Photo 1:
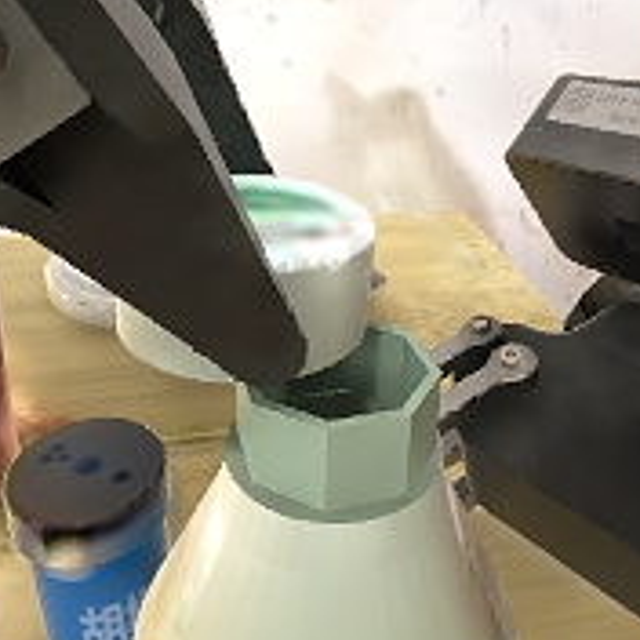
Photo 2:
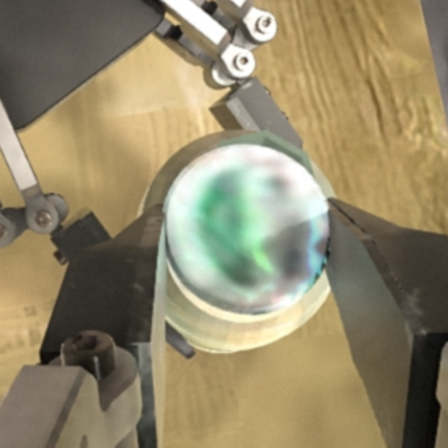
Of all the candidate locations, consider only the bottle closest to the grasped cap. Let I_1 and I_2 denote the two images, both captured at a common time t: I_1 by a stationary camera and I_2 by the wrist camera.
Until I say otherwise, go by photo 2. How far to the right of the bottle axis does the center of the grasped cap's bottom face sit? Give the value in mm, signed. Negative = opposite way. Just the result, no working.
-3.8
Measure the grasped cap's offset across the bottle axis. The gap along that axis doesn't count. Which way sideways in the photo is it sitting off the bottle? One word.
left
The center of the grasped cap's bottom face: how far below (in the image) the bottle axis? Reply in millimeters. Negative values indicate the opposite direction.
11.7
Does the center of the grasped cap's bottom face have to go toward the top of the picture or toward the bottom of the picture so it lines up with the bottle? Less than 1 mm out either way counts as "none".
Up
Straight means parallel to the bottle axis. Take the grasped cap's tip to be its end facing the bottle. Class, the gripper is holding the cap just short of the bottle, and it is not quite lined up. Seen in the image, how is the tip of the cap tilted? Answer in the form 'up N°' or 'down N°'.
down 3°
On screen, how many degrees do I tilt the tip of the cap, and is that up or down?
3°, up
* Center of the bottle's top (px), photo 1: [338, 364]
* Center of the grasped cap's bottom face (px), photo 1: [243, 320]
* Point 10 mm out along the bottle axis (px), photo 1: [339, 291]
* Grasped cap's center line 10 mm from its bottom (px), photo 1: [246, 246]
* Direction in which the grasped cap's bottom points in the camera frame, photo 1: [-0.07, 0.94, 0.33]
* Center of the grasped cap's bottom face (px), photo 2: [242, 243]
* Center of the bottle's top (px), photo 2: [258, 189]
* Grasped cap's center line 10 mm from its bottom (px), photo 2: [246, 232]
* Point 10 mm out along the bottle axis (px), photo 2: [264, 177]
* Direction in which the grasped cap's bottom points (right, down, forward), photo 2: [0.00, 0.21, 0.98]
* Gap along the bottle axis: 4.0 mm
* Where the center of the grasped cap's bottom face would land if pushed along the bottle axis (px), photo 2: [240, 246]
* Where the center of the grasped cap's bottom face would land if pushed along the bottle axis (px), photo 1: [244, 348]
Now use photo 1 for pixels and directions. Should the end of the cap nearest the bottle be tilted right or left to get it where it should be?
right
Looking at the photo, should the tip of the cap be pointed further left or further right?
It should be pointed further right.
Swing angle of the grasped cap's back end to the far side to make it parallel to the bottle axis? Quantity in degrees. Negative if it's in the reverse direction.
-1
